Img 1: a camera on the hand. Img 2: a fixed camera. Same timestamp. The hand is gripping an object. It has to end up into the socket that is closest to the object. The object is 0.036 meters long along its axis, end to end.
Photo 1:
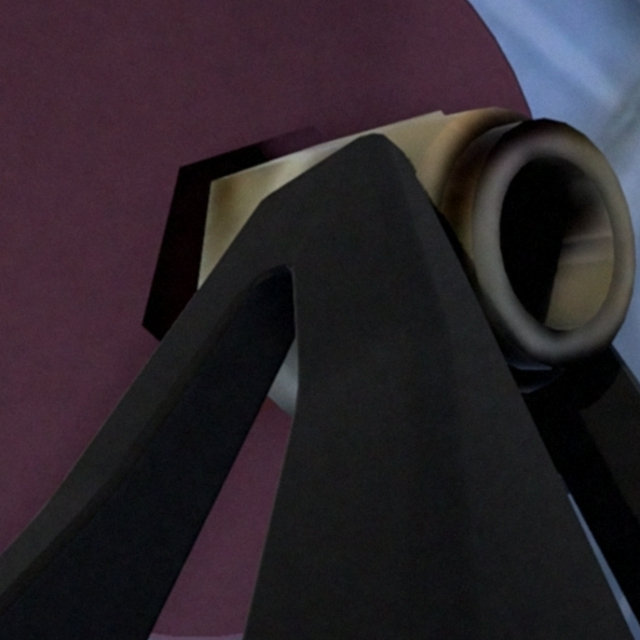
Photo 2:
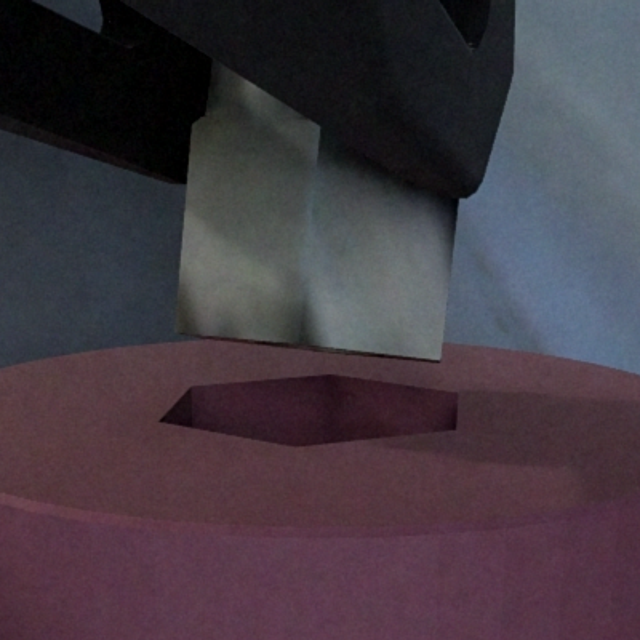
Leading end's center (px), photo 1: (305, 276)
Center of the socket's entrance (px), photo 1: (280, 270)
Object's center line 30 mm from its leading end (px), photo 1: (510, 248)
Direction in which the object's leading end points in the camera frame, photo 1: [-0.66, 0.12, 0.74]
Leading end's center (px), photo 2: (313, 348)
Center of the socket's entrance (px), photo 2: (315, 406)
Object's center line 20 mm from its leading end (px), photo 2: (334, 145)
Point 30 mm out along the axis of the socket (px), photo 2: (316, 97)
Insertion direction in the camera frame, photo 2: [-0.01, 0.93, 0.36]
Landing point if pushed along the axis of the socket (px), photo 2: (313, 406)
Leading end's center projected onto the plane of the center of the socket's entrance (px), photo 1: (278, 270)
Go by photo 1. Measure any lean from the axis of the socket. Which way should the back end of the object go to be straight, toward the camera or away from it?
Toward the camera, by 5°.
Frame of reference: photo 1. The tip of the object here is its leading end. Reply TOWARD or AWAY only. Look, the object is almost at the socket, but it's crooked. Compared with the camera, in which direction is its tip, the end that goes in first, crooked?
TOWARD
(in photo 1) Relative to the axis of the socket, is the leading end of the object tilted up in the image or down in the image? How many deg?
Down, 12 degrees
